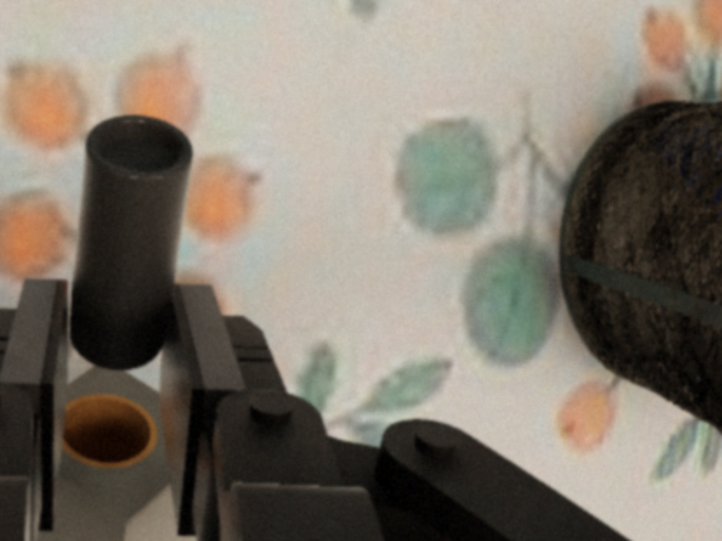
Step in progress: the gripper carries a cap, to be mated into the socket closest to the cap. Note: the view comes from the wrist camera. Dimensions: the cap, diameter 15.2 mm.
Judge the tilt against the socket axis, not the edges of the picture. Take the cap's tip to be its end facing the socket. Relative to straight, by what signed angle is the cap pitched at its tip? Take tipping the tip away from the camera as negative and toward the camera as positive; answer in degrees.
-10°

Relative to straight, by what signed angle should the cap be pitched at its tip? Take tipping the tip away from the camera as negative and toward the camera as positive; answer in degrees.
+10°

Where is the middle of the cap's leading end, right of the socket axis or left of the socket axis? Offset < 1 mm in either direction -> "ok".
ok

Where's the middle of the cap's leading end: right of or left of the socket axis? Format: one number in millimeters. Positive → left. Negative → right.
0.3

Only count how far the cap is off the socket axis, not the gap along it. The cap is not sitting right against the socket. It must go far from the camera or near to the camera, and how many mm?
Far from the camera, by 2.0 mm.

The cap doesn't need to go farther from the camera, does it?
Yes, it does.
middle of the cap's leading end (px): (116, 334)
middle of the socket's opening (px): (105, 429)
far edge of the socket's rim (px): (110, 399)
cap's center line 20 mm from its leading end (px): (128, 241)
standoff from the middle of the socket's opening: 23.4 mm
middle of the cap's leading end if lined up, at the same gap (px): (119, 326)
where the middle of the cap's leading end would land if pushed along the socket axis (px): (103, 437)
